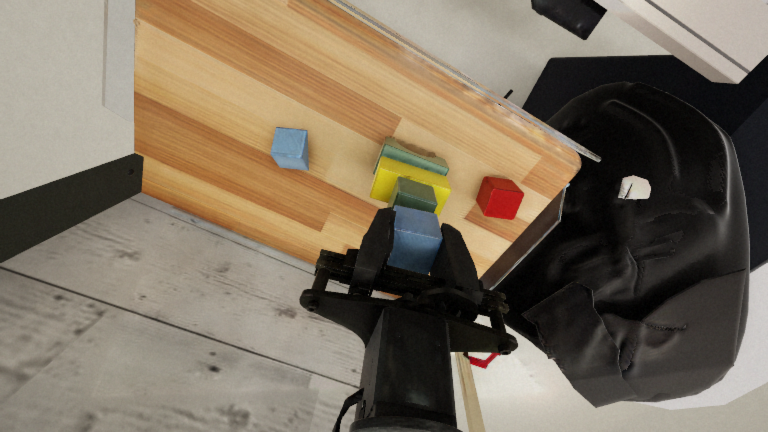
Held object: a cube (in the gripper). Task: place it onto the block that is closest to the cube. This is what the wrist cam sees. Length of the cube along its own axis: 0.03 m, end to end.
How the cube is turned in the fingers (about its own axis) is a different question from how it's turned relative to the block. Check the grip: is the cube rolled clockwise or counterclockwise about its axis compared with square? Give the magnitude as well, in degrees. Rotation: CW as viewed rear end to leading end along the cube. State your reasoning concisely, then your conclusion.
Across its leading end, its midline runs from [389, 222] to [431, 231]
Square in the fingers, that would run from [390, 221] to [430, 232]
So it's rolled about 2° counterclockwise
Answer: counterclockwise, 2°

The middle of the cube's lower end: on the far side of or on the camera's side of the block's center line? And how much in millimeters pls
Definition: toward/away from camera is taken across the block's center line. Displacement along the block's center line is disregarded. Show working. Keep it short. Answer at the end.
Leading end at [410, 226], block at [410, 215]
Gap along the axis ≈ 8.5 mm
Pushed straight on, it lands at [410, 220]
Its miss has a component of 5.1 px away from the camera
Scale that way ≈ 1.23 px/mm
Offset = 5.1 / 1.23 = 4.1 mm
Answer: far side, 4.1 mm

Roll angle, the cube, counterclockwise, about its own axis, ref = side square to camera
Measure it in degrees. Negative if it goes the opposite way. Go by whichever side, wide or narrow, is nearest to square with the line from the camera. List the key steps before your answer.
Across its leading end, its midline runs from [389, 222] to [431, 231]
Square to the camera, that would run from [389, 228] to [432, 225]
So it's rolled about 18° clockwise
Answer: -18

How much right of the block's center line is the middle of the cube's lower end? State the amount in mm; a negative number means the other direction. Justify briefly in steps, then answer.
Leading end at [410, 226], block at [410, 215]
Gap along the axis ≈ 8.5 mm
Pushed straight on, it lands at [410, 220]
Its miss has a component of 1.1 px left
Scale that way ≈ 1.42 px/mm
Offset = 1.1 / 1.42 = 0.8 mm
Answer: -0.8

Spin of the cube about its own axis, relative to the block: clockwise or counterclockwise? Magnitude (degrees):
counterclockwise, 5°

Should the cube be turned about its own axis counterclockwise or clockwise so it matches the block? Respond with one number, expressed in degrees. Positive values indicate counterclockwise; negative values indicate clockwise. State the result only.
-5

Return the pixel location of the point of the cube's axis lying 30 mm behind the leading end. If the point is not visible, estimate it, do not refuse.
[412, 253]

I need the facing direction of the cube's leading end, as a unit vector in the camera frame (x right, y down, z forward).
[0.06, -0.48, 0.88]

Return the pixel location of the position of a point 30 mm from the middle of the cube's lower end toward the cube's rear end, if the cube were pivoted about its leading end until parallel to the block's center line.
[412, 253]
